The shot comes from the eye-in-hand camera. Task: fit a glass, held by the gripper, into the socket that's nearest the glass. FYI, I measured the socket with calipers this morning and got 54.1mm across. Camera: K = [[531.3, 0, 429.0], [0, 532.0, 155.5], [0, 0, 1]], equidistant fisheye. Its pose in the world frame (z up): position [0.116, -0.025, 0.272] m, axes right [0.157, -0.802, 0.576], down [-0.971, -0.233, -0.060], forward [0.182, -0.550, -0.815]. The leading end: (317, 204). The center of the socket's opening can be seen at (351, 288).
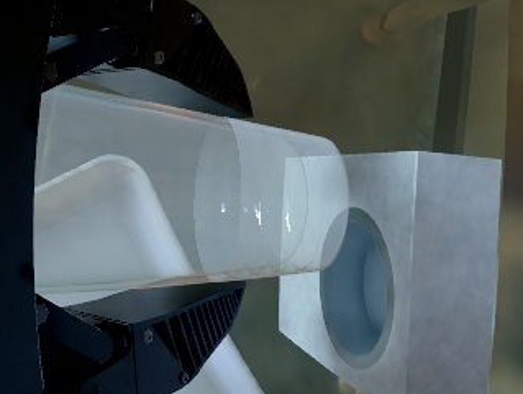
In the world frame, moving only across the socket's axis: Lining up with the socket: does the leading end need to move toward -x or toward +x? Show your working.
Move toward the bottom of the picture ≈ 32.0 mm, along [-0.98, -0.15, 0.09]
Move further from the camera ≈ 7.6 mm, along [-0.09, -0.01, -1.00]
x: 32.0 × -0.98 + 7.6 × -0.09 = -32.0 mm
=> -x

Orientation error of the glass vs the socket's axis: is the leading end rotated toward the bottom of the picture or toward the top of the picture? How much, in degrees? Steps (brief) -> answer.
Leading end at (317, 204)
50 mm back along its center line: (183, 197)
If it were straight, that would be at (181, 197)
The difference has a component of 1.2 px toward the bottom of the picture
At about 3.05 px/mm, that's 1.2 / 3.05 = 0.4 mm
Its tail end leans asin(0.4 / 50) = 0° that way
=> 0 deg

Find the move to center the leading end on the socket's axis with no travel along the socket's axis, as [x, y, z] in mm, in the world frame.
[-32.2, -5.0, -4.6]

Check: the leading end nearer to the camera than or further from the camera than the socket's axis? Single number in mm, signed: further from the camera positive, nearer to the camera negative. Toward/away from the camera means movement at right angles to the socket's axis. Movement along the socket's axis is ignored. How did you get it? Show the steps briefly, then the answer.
Leading end at (317, 204), socket at (351, 288)
Gap along the axis ≈ 17.6 mm
Pushed straight in, it lands at (359, 206)
Its miss has a component of 9.0 px nearer to the camera
Scale that way ≈ 1.19 px/mm
Offset = 9.0 / 1.19 = 7.6 mm
=> -7.6

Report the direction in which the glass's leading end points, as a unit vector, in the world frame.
[0.15, -0.99, -0.08]

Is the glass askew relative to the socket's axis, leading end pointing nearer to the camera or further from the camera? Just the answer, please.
further

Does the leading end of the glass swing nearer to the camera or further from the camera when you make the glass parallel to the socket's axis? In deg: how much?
nearer, 4 deg

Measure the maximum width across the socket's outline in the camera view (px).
137 px

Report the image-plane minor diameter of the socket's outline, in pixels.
63 px

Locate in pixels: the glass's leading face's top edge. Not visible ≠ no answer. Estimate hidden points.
(317, 138)

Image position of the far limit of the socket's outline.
(323, 284)

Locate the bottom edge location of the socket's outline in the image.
(353, 356)

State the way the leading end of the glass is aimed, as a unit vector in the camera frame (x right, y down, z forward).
[0.77, 0.08, 0.63]

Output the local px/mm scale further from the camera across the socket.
1.2

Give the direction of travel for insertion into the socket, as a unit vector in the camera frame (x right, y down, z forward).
[0.82, 0.08, 0.57]
